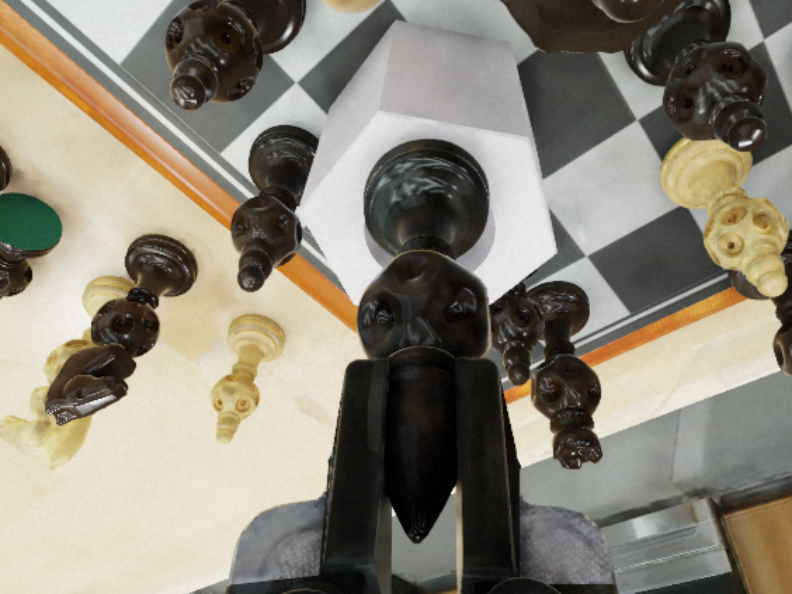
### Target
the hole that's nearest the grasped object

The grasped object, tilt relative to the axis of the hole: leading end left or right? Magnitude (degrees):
left, 0.9°
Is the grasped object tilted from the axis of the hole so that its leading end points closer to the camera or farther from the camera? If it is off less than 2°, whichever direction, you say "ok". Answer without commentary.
ok
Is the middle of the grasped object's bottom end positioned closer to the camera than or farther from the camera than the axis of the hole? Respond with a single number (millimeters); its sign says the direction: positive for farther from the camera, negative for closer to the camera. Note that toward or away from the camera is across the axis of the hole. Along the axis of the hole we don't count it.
-12.8
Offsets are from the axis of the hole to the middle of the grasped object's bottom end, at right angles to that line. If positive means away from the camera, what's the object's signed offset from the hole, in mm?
-12.8 mm
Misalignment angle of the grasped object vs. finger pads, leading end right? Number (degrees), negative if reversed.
0.8
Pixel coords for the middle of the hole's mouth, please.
(430, 233)
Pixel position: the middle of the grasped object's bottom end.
(427, 196)
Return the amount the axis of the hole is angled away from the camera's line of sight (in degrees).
35.8°
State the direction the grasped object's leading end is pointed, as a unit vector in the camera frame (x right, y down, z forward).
[0.03, -0.71, 0.70]
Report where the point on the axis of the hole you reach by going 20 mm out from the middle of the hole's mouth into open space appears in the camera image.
(428, 281)
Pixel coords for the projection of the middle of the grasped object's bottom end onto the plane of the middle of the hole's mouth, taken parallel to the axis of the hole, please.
(427, 190)
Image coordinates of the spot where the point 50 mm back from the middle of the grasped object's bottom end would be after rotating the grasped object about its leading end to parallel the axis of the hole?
(420, 340)
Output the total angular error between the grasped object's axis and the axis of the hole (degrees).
1.2°
